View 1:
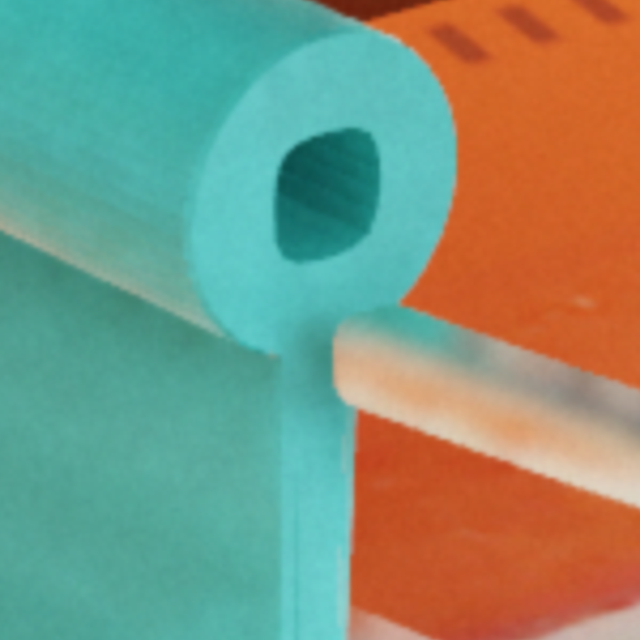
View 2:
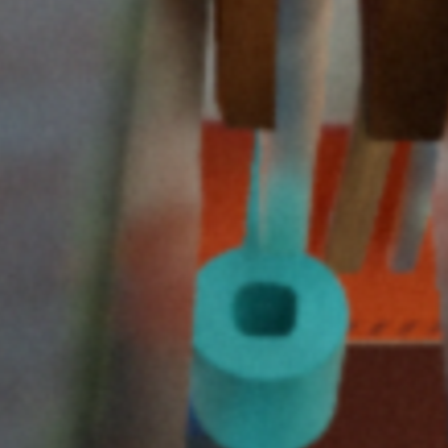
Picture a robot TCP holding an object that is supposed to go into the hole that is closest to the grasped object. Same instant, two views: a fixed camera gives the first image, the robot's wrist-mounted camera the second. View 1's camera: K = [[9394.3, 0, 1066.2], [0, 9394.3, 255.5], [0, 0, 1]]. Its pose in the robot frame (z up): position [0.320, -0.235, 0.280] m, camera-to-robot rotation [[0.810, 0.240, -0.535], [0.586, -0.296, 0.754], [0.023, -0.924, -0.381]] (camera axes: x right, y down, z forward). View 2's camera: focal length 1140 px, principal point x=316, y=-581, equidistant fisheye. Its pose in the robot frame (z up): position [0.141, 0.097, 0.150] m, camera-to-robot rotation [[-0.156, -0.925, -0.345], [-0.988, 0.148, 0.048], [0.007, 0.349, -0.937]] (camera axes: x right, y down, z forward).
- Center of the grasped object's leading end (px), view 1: x=364, y=351
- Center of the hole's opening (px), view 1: x=326, y=195
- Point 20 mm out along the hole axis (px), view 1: x=567, y=306
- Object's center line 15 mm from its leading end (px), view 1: x=544, y=415
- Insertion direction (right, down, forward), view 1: [-0.68, -0.29, 0.67]
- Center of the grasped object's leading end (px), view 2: x=283, y=239
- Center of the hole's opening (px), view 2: x=265, y=309
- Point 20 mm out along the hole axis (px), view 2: x=266, y=228
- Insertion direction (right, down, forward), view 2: [-0.04, 0.94, 0.35]
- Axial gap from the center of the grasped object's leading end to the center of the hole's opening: 5.4 mm
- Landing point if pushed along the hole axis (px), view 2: x=282, y=260
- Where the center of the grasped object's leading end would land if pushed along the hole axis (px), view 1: x=301, y=320
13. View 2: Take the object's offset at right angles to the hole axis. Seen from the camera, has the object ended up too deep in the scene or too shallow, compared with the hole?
Too deep
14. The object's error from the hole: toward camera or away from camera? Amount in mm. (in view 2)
Away from camera, 6.8 mm.
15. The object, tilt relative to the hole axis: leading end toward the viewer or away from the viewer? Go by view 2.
Away
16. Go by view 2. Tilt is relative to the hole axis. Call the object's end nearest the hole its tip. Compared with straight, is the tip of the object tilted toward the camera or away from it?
The tip is tilted 4.8° away from the camera.
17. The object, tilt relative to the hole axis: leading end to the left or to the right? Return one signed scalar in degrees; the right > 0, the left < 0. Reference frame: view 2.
-0.4
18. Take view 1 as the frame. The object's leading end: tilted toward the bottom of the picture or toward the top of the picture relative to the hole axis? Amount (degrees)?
Down, 3.8°
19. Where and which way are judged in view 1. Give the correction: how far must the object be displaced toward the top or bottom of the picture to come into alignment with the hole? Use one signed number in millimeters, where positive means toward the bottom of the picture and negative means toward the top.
-6.7 mm
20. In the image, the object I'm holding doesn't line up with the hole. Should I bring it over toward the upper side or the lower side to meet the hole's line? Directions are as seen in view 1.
upper
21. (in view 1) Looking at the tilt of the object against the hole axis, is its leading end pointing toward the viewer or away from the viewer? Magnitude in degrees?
Away, 2.9°
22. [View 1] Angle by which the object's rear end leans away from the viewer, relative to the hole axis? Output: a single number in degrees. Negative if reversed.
-2.9
